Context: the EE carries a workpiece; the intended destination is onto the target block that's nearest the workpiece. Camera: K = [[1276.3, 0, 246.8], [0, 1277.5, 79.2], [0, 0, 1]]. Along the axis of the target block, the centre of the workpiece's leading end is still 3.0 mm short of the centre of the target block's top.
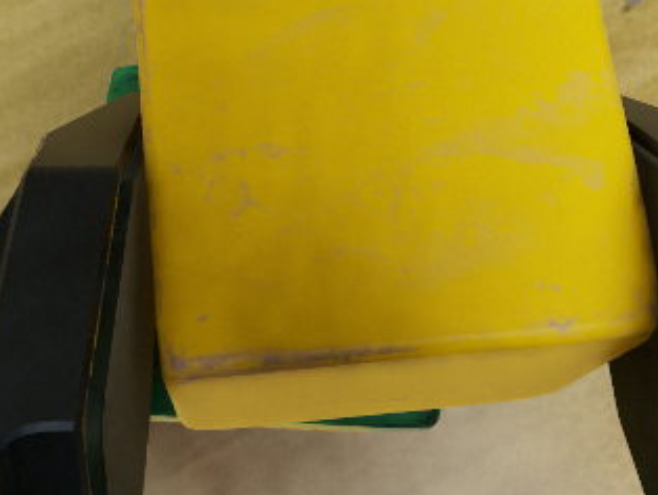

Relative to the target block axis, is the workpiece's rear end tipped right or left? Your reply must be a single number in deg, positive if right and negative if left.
-3
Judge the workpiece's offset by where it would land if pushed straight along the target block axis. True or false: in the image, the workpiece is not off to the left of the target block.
True
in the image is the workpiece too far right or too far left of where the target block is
too far right
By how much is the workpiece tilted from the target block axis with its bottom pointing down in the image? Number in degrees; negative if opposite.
6
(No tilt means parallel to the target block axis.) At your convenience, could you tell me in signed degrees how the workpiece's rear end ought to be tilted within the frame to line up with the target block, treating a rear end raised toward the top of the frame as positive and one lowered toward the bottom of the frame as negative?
-6°
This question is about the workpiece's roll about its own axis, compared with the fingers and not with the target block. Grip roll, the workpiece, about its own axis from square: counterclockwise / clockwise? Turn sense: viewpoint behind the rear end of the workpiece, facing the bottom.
counterclockwise
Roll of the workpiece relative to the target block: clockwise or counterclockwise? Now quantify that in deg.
8° counterclockwise
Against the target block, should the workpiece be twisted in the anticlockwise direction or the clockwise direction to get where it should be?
clockwise
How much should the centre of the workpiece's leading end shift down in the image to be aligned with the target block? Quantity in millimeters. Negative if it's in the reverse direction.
0.3
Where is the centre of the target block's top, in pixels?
(271, 238)
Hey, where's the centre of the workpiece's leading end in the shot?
(345, 232)
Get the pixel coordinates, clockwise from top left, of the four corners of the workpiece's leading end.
(153, 81), (493, 52), (555, 398), (179, 435)
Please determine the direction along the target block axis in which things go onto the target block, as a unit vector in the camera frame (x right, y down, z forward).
[-0.06, 0.27, 0.96]
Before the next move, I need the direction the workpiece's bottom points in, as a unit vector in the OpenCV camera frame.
[-0.01, 0.36, 0.93]
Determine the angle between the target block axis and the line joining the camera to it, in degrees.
10
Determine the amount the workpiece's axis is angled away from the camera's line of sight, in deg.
15
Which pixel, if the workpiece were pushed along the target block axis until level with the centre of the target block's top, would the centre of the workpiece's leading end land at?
(341, 237)
